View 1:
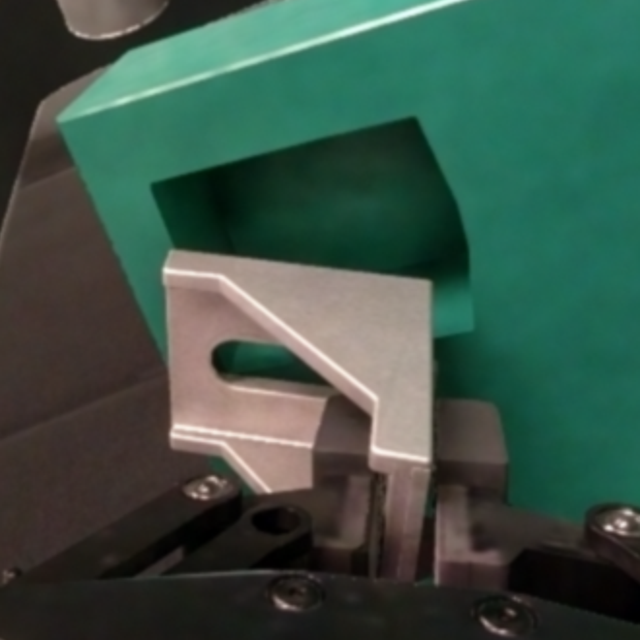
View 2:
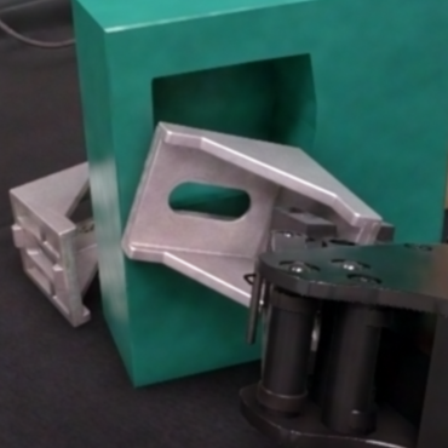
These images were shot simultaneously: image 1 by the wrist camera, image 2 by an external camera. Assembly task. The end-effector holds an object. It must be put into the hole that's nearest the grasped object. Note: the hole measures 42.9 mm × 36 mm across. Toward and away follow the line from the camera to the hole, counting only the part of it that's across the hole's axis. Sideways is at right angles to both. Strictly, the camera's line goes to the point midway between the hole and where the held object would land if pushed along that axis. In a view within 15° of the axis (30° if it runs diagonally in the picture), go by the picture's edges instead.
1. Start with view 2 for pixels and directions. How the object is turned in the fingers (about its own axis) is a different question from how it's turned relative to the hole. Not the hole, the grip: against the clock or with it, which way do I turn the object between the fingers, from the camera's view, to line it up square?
against
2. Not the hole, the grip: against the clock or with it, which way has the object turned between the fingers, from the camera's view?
with
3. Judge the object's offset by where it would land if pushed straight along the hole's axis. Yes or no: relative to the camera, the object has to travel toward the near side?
Yes
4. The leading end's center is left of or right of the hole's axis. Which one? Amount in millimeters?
left, 15.2 mm
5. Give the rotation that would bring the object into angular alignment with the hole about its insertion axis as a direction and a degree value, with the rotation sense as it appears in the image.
anticlockwise 20 deg
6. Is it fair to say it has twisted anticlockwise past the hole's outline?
No
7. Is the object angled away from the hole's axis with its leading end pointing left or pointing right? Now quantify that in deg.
0 degrees
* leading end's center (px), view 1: (299, 349)
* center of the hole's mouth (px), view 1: (318, 256)
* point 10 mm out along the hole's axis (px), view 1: (310, 290)
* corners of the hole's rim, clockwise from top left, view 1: (147, 183), (431, 108), (490, 329), (227, 374)
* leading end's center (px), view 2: (209, 192)
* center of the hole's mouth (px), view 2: (236, 132)
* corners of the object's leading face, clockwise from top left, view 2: (149, 168), (276, 187), (266, 214), (140, 197)
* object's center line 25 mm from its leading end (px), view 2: (247, 241)
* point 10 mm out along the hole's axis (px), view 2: (252, 147)
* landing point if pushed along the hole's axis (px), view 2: (208, 191)
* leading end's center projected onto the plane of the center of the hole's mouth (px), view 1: (299, 347)
